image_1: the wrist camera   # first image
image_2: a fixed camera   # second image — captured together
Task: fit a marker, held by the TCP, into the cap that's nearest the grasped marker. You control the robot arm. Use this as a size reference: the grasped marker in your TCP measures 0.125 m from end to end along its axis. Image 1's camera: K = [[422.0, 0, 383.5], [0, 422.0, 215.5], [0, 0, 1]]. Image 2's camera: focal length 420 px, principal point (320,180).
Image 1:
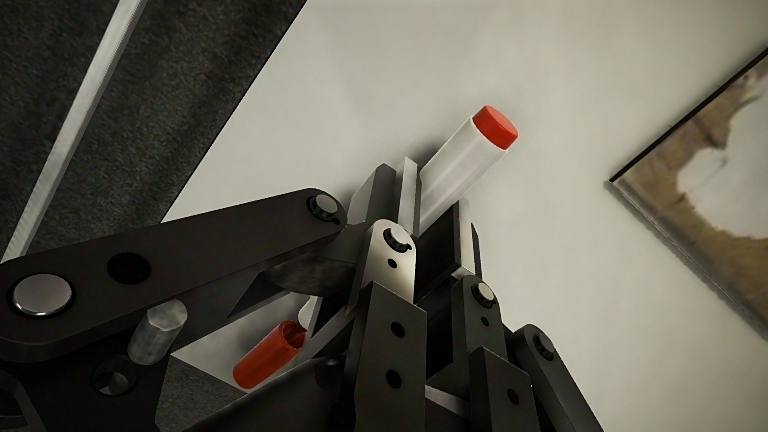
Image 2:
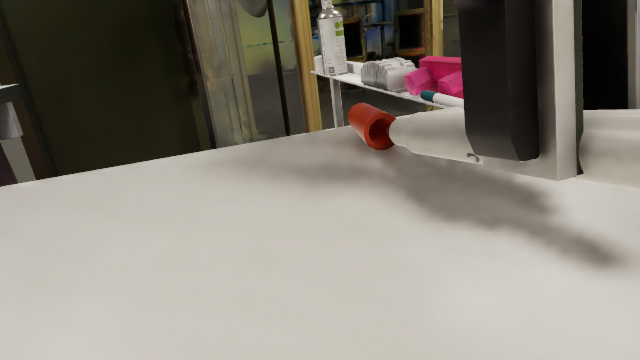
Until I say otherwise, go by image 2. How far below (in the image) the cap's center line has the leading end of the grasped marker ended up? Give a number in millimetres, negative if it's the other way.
-1.3
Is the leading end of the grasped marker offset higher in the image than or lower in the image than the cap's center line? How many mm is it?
1.3 mm higher
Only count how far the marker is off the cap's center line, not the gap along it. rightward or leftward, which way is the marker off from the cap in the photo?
rightward
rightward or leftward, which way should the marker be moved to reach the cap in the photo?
leftward
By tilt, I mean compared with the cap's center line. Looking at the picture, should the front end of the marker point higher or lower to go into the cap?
higher
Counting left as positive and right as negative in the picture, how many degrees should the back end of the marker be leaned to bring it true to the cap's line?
9°
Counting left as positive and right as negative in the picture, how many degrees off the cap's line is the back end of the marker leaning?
-9°
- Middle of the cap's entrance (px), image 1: (294,335)
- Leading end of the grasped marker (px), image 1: (296,333)
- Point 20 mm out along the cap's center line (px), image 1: (324,311)
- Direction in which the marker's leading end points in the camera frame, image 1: [-0.58, 0.63, 0.52]
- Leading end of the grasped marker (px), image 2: (386,130)
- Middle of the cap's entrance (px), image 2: (382,132)
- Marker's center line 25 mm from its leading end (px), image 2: (418,132)
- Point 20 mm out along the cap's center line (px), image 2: (398,143)
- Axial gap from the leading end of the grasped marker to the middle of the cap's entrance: 2.8 mm
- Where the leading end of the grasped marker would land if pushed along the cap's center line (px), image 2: (384,129)
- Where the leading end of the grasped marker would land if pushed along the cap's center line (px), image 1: (291,336)
